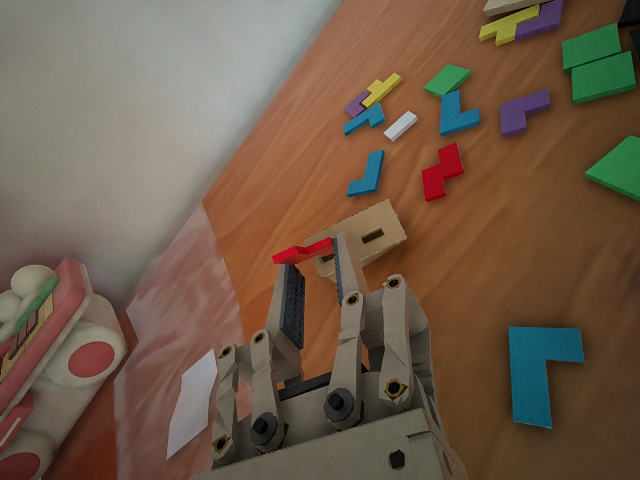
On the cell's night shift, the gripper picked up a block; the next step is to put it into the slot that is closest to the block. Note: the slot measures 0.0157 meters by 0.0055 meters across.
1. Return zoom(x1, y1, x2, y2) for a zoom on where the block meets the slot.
zoom(280, 190, 380, 290)
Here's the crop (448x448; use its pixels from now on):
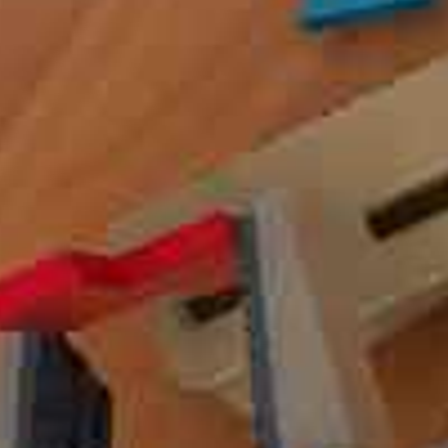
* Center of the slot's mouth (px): (221, 295)
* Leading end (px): (241, 263)
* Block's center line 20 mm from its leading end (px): (197, 254)
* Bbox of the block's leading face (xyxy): [190, 229, 292, 297]
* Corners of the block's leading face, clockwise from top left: (190, 268), (281, 229), (292, 258), (201, 297)
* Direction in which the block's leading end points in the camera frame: [0.33, 0.08, 0.94]
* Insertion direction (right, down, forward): [0.19, 0.06, 0.98]
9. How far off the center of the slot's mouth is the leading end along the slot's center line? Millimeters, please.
Hard to tell from nearly end-on: roughly 16 to 40 mm. A look from the side would settle it.
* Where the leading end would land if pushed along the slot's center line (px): (260, 267)
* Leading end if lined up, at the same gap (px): (199, 294)
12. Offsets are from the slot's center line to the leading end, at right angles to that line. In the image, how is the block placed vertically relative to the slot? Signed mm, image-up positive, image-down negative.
+4.4 mm
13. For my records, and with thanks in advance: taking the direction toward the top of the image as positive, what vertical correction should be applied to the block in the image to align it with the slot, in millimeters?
-4.4 mm
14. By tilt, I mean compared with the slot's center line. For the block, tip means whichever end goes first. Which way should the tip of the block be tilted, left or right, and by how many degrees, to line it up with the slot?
Left, 8 degrees
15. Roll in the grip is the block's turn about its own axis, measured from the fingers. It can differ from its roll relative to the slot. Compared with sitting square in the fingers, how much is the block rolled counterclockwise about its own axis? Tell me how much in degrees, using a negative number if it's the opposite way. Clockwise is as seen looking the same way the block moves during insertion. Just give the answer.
-1
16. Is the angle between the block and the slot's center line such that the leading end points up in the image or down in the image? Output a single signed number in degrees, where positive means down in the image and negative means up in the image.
1
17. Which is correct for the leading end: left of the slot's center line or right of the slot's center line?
Right
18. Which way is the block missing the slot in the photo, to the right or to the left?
It's missing it to the right.
